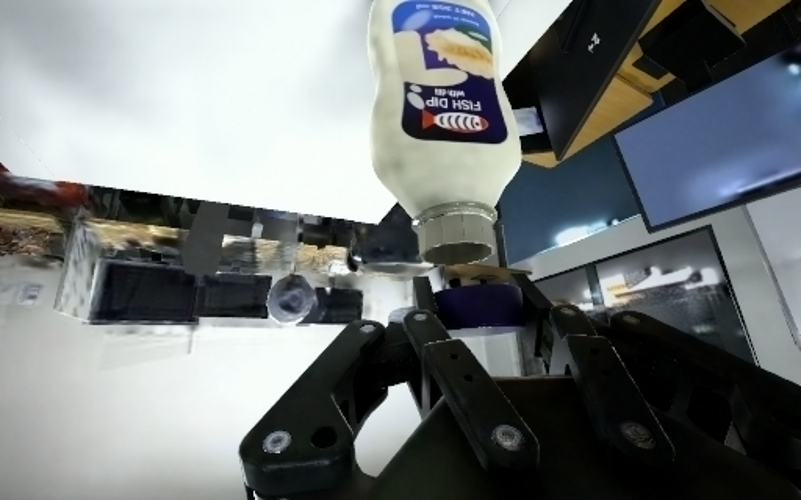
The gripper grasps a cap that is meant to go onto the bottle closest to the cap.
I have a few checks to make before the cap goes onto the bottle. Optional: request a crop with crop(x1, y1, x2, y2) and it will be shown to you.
crop(360, 150, 560, 350)
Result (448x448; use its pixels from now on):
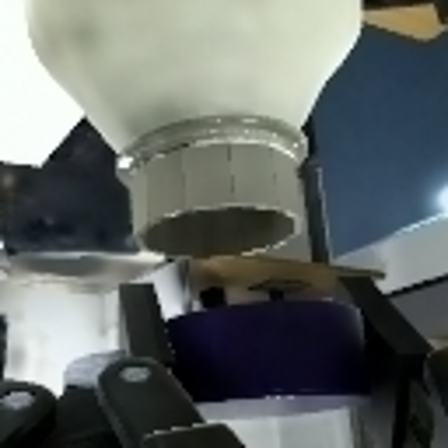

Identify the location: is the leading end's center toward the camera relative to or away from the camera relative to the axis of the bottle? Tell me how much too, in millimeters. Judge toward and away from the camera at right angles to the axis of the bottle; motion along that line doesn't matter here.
Unclear from this view: probably between 7.0 mm toward and 3.0 mm away. A closer look or another angle would help.
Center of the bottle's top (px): (218, 234)
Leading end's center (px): (253, 322)
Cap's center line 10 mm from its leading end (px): (258, 373)
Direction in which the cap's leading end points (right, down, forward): [-0.04, -0.94, 0.33]
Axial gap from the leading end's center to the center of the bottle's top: 19.1 mm
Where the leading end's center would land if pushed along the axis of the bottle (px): (243, 231)
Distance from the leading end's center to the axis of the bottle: 5.2 mm
